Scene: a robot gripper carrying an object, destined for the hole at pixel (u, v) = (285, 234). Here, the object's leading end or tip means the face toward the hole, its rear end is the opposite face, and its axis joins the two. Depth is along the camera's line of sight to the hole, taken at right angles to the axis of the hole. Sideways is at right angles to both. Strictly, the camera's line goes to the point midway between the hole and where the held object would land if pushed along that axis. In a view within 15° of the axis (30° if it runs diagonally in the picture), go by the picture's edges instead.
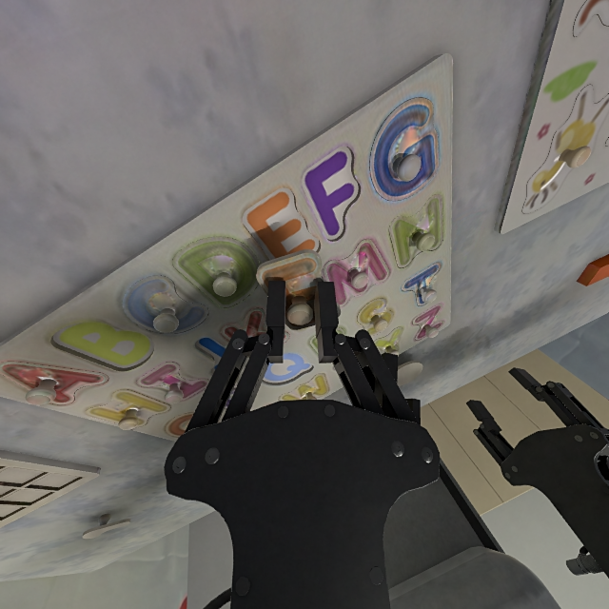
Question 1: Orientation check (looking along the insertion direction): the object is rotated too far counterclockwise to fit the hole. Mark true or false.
False
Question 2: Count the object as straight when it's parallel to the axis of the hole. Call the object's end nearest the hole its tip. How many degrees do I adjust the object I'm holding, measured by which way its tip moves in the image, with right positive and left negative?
-15.4°
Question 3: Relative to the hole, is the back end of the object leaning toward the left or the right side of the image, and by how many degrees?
Toward the left side, 15.4 degrees
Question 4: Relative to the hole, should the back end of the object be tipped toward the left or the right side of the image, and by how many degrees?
Toward the right side, 15.4 degrees
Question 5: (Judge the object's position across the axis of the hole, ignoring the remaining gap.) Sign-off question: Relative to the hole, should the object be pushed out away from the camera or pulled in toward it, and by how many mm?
In toward the camera, 13 mm
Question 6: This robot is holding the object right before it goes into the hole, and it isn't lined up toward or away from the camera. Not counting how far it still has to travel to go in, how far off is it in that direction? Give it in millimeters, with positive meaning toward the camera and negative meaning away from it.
-13 mm
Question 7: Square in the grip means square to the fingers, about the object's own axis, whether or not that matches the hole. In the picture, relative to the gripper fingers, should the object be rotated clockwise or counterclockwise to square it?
It should be rotated clockwise.
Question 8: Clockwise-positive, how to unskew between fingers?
+23.4°
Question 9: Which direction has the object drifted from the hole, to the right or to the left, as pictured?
It has drifted to the left.
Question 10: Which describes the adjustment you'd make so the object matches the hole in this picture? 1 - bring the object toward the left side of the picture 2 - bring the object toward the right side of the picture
2
